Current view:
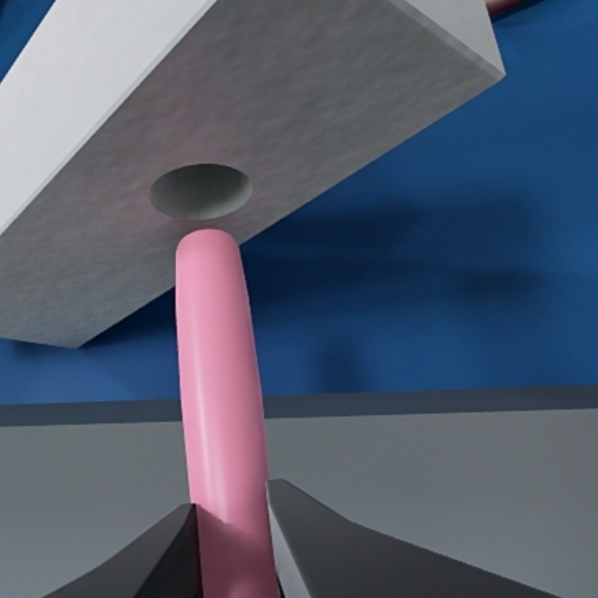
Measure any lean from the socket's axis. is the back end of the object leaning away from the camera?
no
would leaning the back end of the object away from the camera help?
yes
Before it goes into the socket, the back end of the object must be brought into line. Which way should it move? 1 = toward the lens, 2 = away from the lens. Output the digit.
2
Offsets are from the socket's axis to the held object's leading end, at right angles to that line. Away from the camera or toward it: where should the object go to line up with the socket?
Toward it
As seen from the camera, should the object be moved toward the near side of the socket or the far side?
near
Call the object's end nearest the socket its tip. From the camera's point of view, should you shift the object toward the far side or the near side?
The near side
